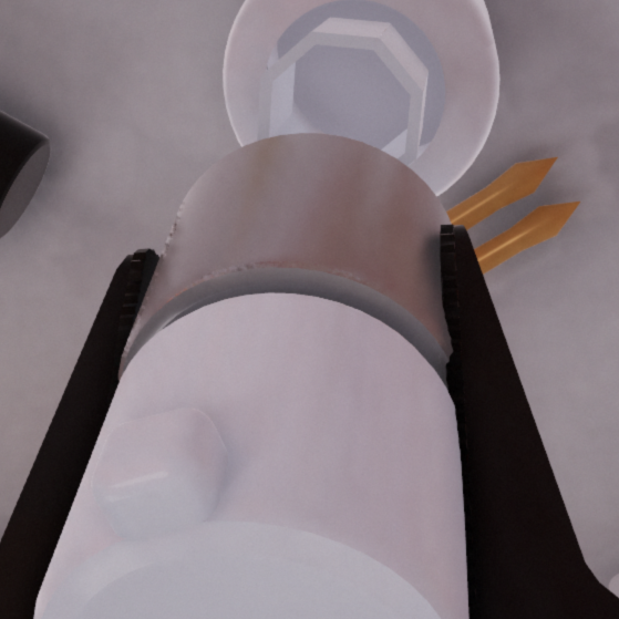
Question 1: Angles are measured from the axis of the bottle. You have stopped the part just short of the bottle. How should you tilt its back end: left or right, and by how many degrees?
Left, 2°
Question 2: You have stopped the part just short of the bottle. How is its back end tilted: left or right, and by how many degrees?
Right, 2°
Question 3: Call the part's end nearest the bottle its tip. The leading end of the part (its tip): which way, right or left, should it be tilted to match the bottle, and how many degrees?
Right, 2°
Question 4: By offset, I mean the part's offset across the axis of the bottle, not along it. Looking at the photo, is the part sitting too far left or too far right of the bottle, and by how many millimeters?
Too far right, 1.7 mm
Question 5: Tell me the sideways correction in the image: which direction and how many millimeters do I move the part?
Left, 1.7 mm
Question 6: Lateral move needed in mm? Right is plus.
-1.7 mm
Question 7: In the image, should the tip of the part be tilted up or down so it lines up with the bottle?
down
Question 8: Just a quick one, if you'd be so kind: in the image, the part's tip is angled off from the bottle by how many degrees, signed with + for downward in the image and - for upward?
-13°
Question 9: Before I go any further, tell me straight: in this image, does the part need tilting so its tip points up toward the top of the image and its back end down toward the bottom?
No
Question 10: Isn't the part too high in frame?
No
